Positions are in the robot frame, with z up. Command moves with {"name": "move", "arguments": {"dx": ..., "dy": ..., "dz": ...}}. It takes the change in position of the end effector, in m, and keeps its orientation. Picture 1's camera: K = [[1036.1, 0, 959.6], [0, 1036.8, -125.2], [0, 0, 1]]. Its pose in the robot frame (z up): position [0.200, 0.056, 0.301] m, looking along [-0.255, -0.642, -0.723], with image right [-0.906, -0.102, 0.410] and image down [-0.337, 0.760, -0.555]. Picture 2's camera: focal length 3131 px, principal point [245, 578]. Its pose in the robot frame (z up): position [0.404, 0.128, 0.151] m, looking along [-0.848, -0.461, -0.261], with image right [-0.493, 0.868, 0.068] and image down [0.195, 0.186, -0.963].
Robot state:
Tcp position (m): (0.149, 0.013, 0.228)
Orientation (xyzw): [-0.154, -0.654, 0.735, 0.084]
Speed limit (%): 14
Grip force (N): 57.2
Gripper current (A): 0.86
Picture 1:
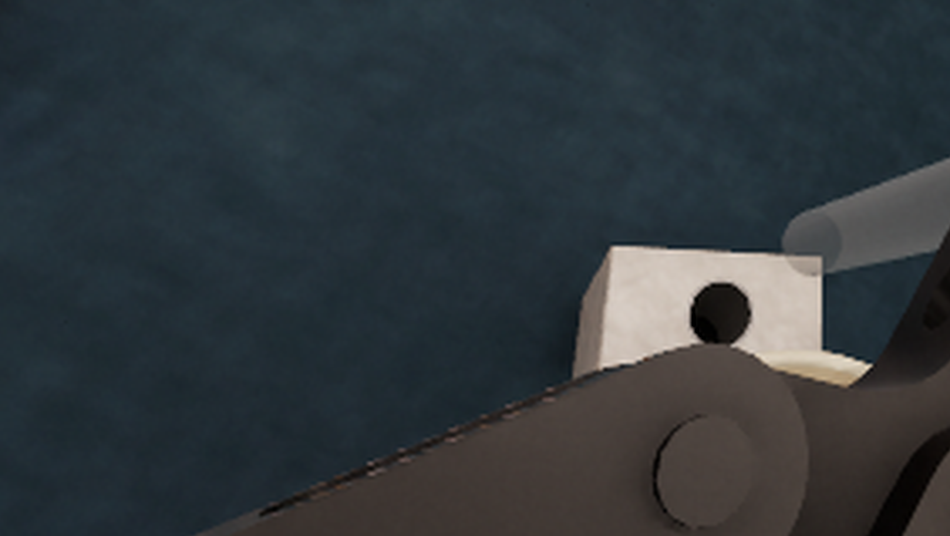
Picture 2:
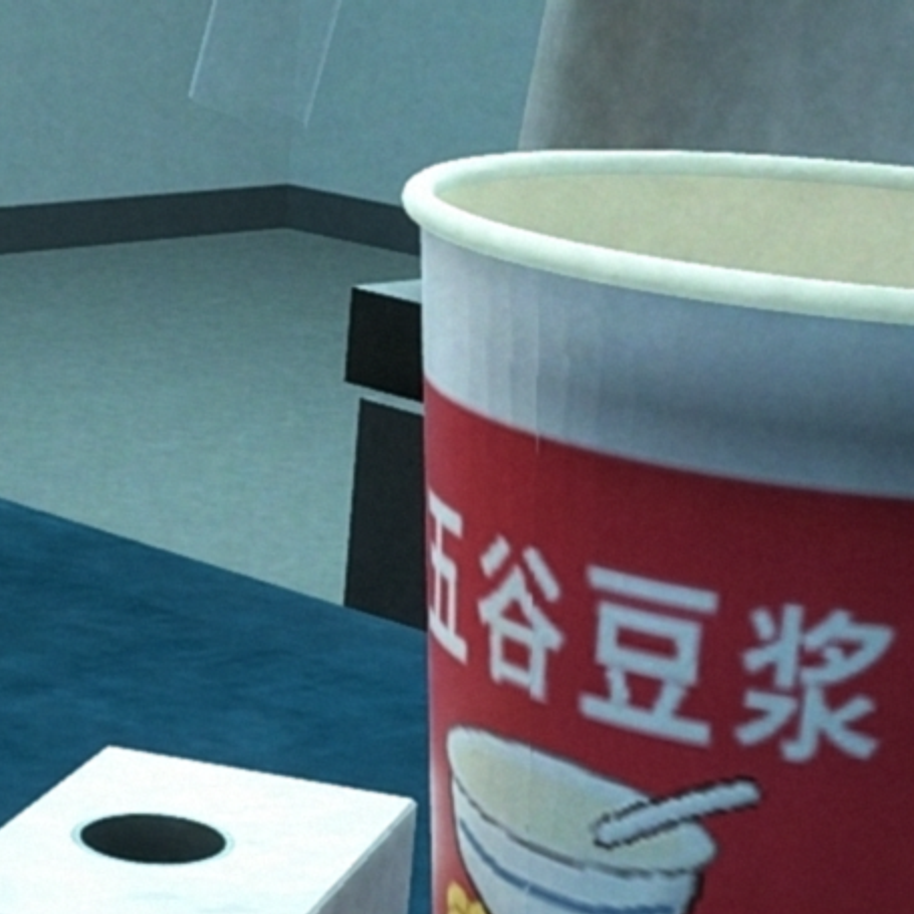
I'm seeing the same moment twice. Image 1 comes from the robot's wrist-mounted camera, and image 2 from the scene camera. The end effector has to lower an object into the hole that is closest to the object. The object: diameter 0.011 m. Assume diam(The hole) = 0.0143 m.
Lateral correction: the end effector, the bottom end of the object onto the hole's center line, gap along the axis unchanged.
{"name": "move", "arguments": {"dx": 0.000, "dy": -0.005, "dz": 0.000}}
